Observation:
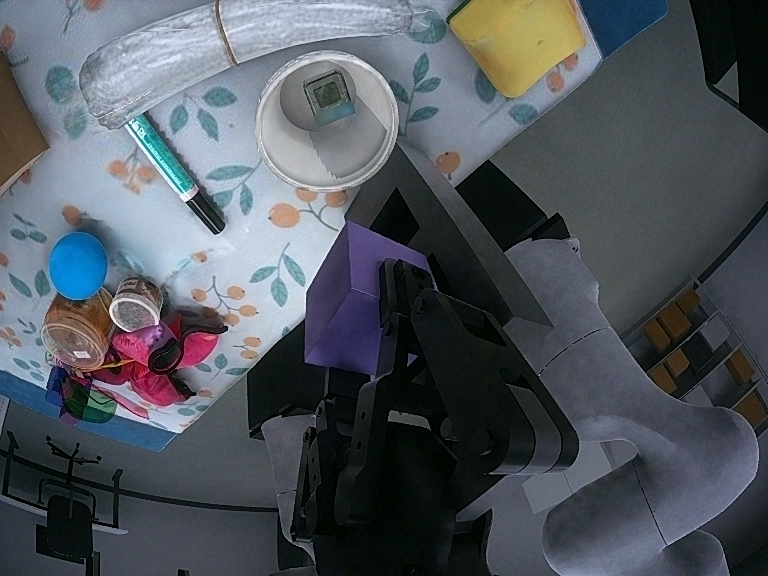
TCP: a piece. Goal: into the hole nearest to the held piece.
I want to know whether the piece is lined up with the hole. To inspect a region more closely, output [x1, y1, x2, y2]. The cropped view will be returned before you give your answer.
[280, 200, 560, 480]
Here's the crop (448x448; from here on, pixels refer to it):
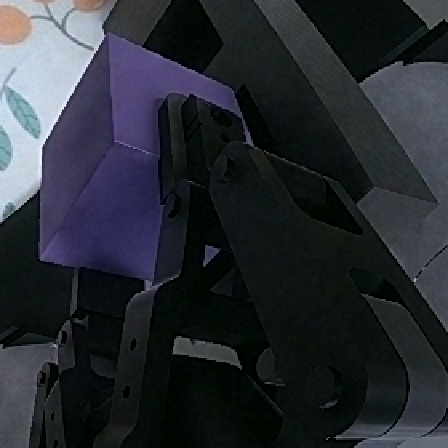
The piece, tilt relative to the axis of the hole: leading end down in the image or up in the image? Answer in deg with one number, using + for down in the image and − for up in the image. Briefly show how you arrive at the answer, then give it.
Leading end at (211, 186)
50 mm back along its center line: (71, 144)
If it were straight, that would be at (74, 157)
The difference has a component of 11.8 px up in the image
At about 3.43 px/mm, that's 11.8 / 3.43 = 3.4 mm
Its back end leans asin(3.4 / 50) = 4° that way, so its leading end points down in the image
Answer: 4
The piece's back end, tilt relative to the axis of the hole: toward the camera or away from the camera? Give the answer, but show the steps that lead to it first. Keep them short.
Leading end at (211, 186)
50 mm back along its center line: (71, 144)
If it were straight, that would be at (74, 157)
The difference has a component of 7.3 px away from the camera
At about 1.28 px/mm, that's 7.3 / 1.28 = 5.7 mm
Its back end leans asin(5.7 / 50) = 7° that way, so its leading end points toward the camera
Answer: Away
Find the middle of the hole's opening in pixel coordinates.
(223, 189)
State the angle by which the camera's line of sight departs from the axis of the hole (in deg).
51
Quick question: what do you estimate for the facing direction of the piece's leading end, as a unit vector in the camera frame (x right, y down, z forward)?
[0.86, 0.28, 0.41]
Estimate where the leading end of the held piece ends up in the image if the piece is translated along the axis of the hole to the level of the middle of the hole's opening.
(223, 189)
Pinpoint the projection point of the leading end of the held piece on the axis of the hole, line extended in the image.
(211, 187)
